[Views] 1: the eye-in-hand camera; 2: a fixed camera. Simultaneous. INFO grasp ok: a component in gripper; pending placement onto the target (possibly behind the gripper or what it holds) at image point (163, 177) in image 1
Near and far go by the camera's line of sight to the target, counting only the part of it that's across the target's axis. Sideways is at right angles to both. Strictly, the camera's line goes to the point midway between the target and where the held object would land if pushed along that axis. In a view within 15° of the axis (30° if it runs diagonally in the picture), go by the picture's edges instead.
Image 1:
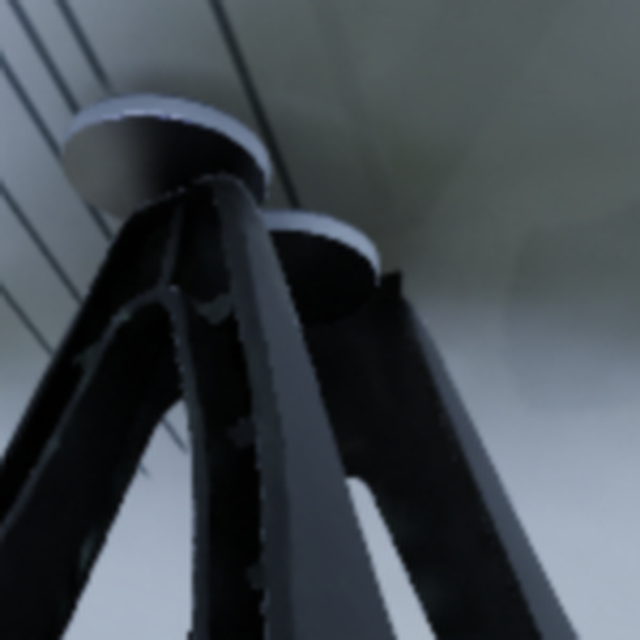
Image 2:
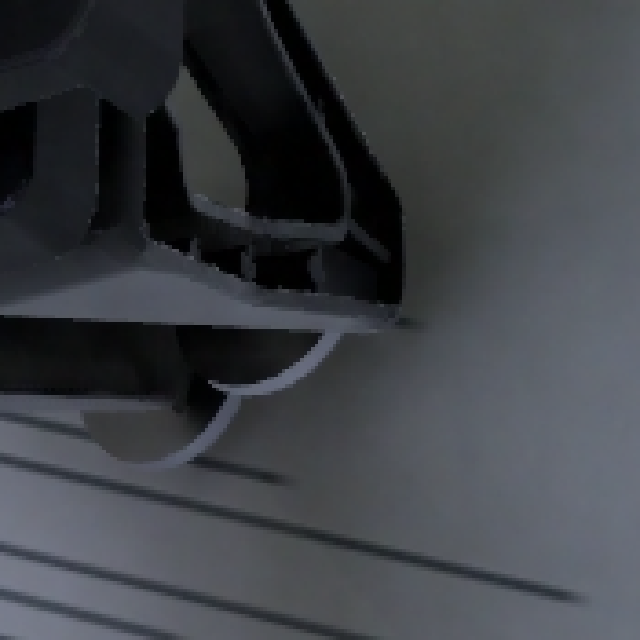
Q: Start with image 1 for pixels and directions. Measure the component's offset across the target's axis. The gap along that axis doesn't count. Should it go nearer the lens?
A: Yes
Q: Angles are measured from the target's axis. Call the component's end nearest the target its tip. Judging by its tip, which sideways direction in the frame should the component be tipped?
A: Right
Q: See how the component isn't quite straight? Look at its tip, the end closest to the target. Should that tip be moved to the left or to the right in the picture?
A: Right
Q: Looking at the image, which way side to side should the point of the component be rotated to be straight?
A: Right
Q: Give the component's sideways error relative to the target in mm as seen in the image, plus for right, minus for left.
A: +12.2 mm
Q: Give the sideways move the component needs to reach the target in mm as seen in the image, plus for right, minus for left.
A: -12.2 mm
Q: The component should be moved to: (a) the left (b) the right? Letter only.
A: a
